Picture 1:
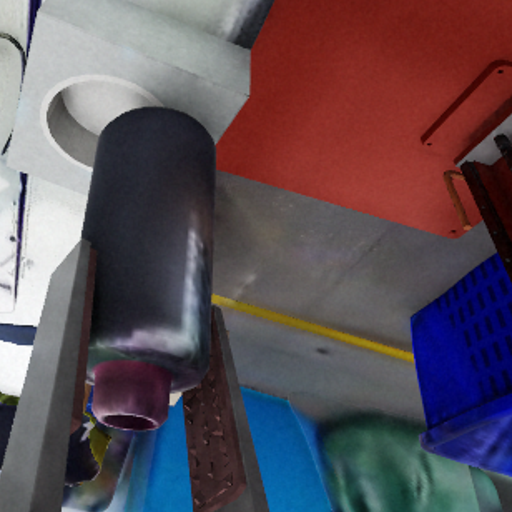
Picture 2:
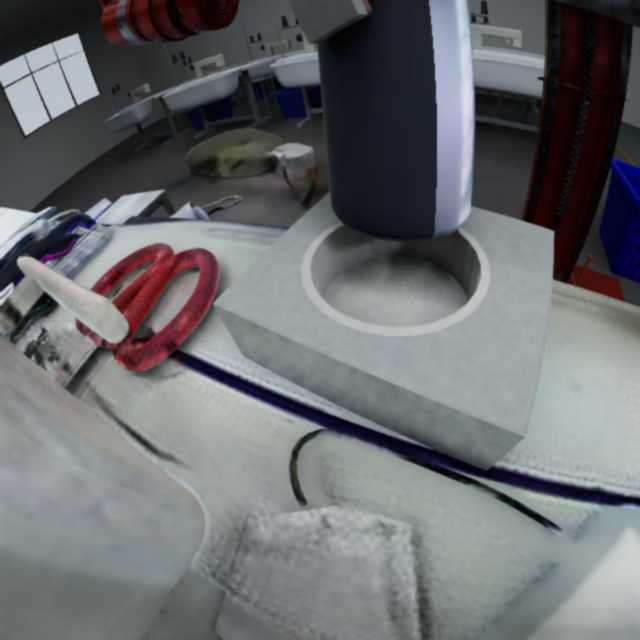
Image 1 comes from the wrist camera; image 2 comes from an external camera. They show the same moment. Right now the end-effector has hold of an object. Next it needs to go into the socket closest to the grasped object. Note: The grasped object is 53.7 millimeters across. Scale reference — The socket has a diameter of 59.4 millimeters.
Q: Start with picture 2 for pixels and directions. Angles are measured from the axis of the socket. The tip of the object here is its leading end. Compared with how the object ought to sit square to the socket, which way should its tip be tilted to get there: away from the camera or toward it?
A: Away from the camera
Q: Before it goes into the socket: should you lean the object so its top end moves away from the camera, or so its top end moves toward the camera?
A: toward
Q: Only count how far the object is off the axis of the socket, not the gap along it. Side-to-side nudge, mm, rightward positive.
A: -2.1 mm
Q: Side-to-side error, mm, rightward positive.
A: 2.1 mm
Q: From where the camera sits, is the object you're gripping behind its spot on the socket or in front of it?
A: Behind
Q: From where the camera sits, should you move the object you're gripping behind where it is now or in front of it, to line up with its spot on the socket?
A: In front
